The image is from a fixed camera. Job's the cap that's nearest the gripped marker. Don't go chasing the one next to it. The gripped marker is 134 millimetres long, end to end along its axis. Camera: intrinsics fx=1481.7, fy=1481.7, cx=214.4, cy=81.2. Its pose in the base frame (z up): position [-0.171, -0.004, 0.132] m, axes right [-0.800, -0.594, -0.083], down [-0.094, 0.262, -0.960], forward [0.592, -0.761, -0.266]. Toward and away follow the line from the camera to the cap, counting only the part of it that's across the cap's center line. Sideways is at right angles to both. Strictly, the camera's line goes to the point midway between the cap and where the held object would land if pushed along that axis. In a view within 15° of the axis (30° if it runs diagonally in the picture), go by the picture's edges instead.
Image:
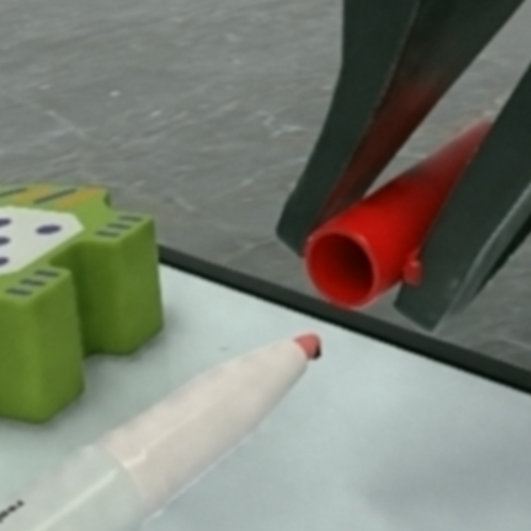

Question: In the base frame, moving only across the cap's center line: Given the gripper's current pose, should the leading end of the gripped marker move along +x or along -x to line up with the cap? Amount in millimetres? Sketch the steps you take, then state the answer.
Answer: Move toward the bottom of the picture ≈ -4.9 mm, along [-0.64, -0.01, -0.77]
Move to the far side ≈ -0.2 mm, along [0.77, -0.01, -0.64]
x: -4.9 × -0.64 + -0.2 × 0.77 = 3.0 mm
Answer: 3.0 mm +x
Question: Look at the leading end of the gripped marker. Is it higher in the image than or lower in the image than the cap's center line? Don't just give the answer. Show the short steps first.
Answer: Leading end at [318, 339], cap at [341, 268]
Gap along the axis ≈ 10.2 mm
Pushed straight in, it lands at [365, 303]
Its miss has a component of 42.6 px toward the bottom of the picture
Scale that way ≈ 8.67 px/mm
Offset = 42.6 / 8.67 = 4.9 mm
Answer: lower
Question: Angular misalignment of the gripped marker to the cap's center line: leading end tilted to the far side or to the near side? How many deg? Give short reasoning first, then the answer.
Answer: If it were straight, the gripped marker would be seen about 43° from end-on
It's seen about 50° from end-on
Its rear end leans 50 - 43 = 7° to the far side, so its leading end points to the near side
Answer: 7° to the near side
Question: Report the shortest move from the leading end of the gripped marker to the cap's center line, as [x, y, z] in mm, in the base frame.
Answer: [3.0, 0.1, 3.9]
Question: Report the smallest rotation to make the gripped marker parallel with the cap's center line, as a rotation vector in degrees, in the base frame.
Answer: [4, 0, 6]
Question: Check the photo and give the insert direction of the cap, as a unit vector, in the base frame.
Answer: [0.00, -1.00, 0.02]
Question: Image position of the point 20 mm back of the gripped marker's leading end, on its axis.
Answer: [197, 427]
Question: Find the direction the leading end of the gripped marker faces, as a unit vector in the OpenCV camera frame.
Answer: [0.67, -0.33, 0.67]
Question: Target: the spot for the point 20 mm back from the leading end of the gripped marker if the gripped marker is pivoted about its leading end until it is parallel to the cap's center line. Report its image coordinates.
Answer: [211, 419]
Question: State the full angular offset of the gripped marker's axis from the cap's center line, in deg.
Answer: 7
